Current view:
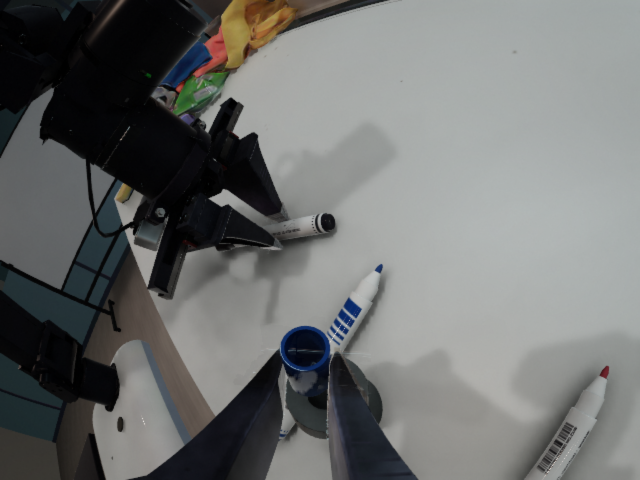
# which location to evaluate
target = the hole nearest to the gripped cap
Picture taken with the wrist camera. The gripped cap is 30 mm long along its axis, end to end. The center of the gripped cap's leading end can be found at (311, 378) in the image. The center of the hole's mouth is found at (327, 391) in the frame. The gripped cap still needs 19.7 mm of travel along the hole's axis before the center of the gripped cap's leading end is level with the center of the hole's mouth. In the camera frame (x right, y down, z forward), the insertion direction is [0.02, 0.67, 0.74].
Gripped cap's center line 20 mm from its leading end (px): (309, 360)
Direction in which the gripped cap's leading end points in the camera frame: [0.02, 0.68, 0.74]
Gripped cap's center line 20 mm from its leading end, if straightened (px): (309, 360)
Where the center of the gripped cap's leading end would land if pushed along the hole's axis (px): (313, 392)

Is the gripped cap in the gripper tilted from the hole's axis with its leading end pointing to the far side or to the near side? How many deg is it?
0°

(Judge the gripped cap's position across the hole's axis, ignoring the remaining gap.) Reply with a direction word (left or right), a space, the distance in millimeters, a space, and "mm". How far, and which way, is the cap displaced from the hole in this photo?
left 5.7 mm

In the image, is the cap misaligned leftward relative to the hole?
Yes
